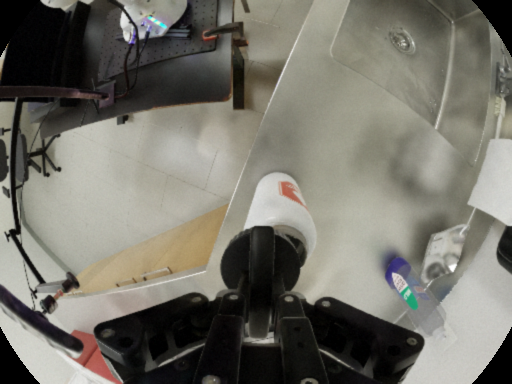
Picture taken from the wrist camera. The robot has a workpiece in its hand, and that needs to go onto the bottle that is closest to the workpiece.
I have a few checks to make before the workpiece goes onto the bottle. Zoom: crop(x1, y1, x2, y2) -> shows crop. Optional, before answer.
crop(150, 190, 330, 370)
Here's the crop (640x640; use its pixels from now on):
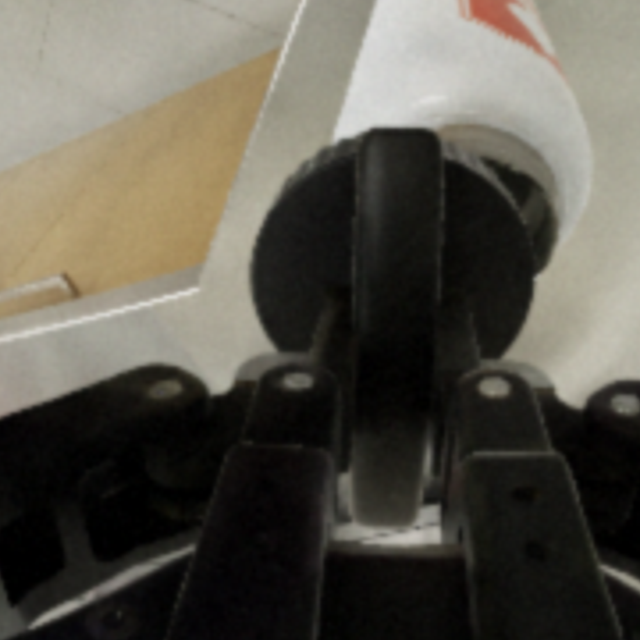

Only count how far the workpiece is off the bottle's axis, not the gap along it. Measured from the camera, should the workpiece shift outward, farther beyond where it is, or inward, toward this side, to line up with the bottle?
Outward

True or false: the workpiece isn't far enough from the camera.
True

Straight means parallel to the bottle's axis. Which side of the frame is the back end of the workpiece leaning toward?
Right

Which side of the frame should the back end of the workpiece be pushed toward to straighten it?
Left

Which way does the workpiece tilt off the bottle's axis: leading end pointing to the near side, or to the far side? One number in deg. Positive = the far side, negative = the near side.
15

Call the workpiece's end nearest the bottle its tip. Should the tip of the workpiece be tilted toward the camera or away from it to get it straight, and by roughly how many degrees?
Toward the camera, 15°

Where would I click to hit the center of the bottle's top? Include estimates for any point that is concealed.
(463, 238)

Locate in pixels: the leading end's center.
(392, 255)

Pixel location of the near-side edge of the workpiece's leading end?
(393, 128)

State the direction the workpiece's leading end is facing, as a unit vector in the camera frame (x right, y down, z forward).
[0.01, -0.03, 1.00]

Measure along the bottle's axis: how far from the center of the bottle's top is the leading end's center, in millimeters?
21 mm

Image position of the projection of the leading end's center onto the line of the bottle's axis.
(464, 283)

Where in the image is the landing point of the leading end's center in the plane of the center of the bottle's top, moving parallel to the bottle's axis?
(397, 212)
